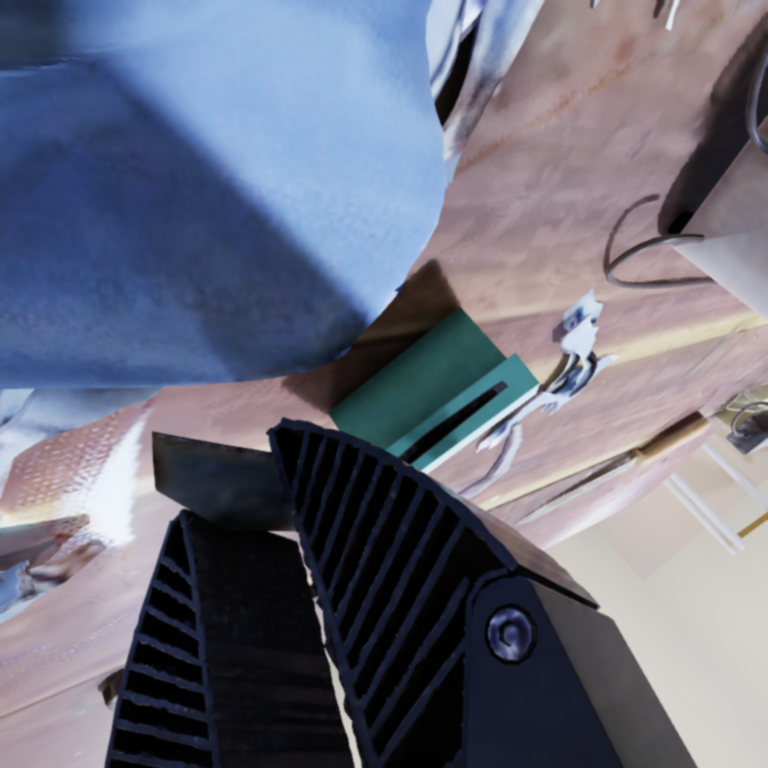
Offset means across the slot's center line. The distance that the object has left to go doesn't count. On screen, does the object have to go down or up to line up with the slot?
Up
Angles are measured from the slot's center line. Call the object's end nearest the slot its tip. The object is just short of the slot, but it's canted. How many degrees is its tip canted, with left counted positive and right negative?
-17.4°
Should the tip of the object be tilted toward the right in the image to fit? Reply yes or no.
no
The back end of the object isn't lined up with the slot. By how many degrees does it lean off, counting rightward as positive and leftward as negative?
-17.4°
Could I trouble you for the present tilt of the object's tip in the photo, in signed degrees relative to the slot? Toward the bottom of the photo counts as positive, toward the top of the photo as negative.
+3.6°
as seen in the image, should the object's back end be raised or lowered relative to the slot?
it should be lowered.
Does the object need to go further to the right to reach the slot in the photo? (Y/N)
N
